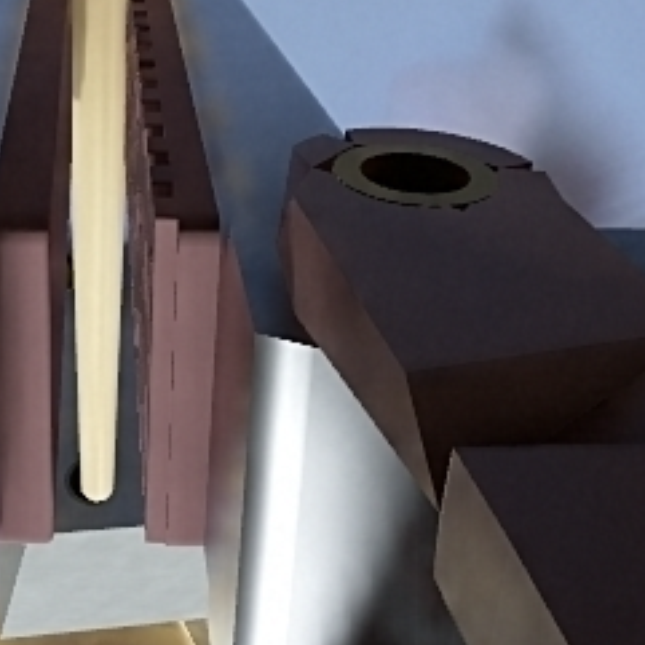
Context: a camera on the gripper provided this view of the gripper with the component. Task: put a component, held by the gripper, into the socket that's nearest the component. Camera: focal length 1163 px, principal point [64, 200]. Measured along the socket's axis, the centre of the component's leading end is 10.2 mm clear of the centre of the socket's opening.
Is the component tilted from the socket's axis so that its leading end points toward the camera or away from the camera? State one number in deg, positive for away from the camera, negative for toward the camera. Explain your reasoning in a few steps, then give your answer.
Leading end at [97, 487]
50 mm back along its center line: [97, 337]
If it were straight, that would be at [156, 321]
The difference has a component of 32.0 px toward the camera
At about 6.06 px/mm, that's 32.0 / 6.06 = 5.3 mm
Its rear end leans asin(5.3 / 50) = 6° that way, so its leading end points away from the camera
Answer: +6

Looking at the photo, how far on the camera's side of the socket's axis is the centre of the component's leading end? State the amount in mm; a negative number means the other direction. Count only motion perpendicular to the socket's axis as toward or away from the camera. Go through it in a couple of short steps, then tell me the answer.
Leading end at [97, 487], socket at [89, 481]
Gap along the axis ≈ 10.2 mm
Pushed straight in, it lands at [87, 514]
Its miss has a component of 30.7 px toward the camera
Scale that way ≈ 5.16 px/mm
Offset = 30.7 / 5.16 = 5.9 mm
Answer: +5.9
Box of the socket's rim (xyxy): [69, 463, 109, 500]
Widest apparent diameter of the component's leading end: 32 px
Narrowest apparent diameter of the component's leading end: 30 px
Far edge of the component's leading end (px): [101, 473]
